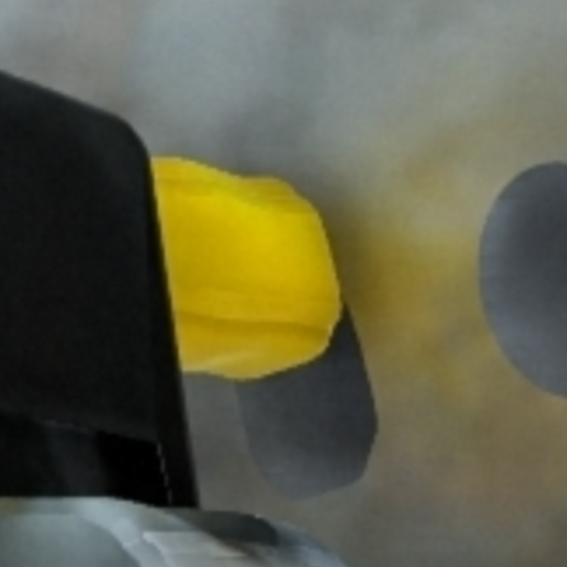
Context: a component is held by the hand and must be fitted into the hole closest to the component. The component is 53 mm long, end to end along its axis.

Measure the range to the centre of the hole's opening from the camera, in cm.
14.7 cm
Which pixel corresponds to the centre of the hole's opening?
(299, 383)
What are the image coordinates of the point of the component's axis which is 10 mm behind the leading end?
(195, 269)
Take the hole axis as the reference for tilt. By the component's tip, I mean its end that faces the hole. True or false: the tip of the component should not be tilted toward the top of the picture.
False
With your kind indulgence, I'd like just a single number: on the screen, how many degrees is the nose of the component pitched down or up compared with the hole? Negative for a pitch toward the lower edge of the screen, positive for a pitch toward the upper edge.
-5°
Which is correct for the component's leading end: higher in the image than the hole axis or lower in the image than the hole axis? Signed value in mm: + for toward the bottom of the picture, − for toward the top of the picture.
-7
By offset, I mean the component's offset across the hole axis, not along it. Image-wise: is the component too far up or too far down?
Too far up
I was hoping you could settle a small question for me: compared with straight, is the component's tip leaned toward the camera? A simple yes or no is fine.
No
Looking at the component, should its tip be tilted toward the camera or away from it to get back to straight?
toward
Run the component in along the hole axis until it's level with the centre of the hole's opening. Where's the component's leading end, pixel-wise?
(295, 280)
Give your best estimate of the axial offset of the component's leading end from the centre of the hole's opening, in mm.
2 mm
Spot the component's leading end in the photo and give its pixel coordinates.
(277, 280)
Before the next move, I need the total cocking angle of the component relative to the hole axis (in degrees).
15°
